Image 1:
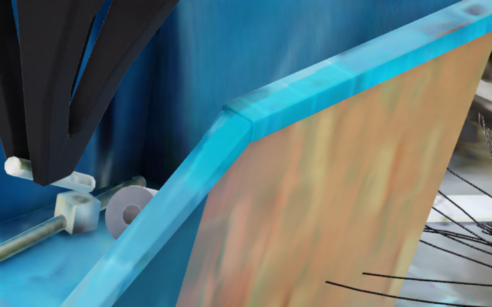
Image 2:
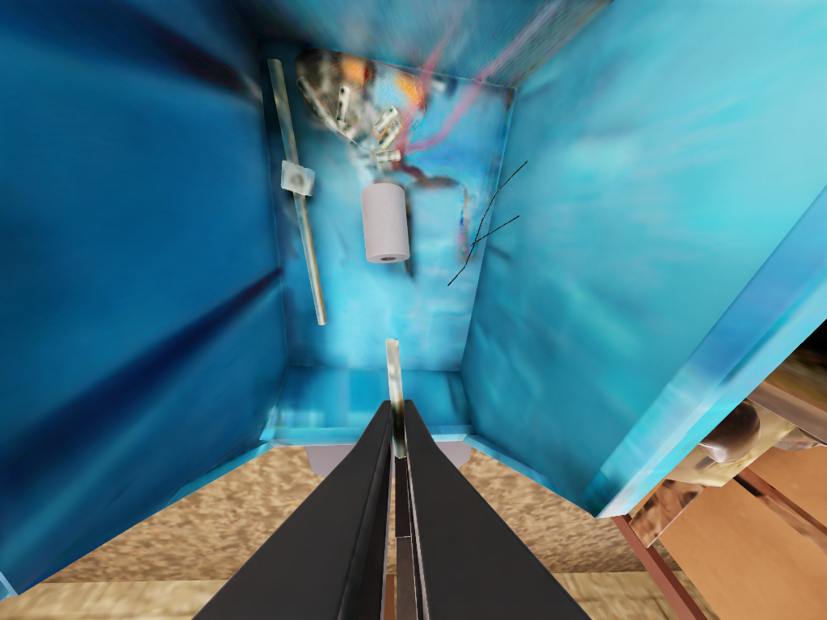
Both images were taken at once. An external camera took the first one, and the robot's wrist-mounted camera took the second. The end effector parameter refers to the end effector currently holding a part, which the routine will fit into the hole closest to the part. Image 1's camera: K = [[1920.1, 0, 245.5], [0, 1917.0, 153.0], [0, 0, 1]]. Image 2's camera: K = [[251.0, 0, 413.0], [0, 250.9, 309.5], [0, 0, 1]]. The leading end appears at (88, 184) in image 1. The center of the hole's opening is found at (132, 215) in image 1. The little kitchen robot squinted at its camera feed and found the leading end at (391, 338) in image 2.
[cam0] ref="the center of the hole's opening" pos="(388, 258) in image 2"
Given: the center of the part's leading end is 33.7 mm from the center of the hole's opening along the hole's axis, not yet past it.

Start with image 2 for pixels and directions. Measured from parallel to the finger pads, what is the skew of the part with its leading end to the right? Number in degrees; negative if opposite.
-2.8
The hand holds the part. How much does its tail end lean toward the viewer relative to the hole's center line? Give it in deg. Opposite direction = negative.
0.3
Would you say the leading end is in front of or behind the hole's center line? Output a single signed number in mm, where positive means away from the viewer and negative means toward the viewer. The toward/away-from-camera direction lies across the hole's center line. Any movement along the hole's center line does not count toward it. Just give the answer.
-6.2
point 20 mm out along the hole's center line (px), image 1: (104, 209)
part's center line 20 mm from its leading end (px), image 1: (57, 176)
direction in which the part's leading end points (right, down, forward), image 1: [0.36, 0.12, 0.93]
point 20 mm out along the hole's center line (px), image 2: (392, 305)
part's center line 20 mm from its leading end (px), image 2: (395, 388)
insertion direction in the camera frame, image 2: [-0.09, -1.00, 0.00]
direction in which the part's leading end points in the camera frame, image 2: [-0.08, -1.00, 0.01]
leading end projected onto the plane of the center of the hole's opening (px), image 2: (384, 255)
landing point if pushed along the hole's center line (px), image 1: (135, 194)
